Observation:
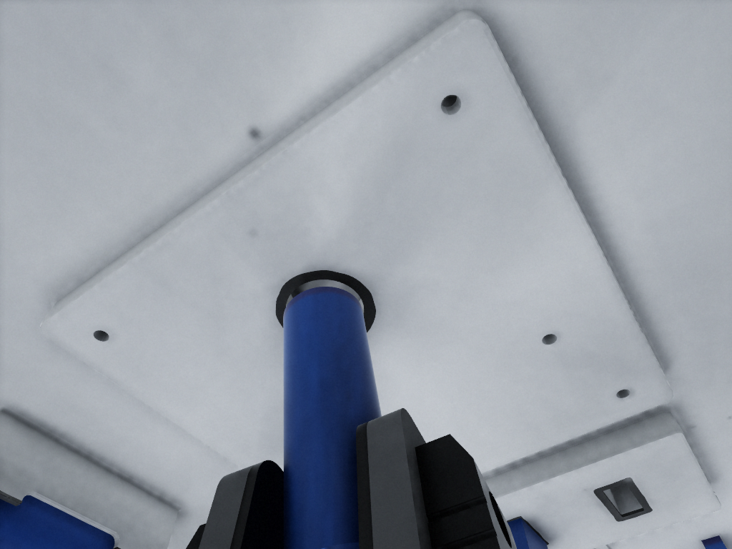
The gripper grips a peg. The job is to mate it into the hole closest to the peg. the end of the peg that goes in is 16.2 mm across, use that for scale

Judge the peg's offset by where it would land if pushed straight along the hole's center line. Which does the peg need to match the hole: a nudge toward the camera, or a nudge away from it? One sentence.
It needs a nudge away from the camera.
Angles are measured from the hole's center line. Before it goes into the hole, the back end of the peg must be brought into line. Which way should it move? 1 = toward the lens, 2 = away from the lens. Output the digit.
1
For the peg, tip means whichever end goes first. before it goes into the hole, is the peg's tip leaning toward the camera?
yes
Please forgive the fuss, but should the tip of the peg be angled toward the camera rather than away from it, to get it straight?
No
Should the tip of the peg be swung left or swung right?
It should be swung right.
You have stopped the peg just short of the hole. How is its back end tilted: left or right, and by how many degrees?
Right, 7°
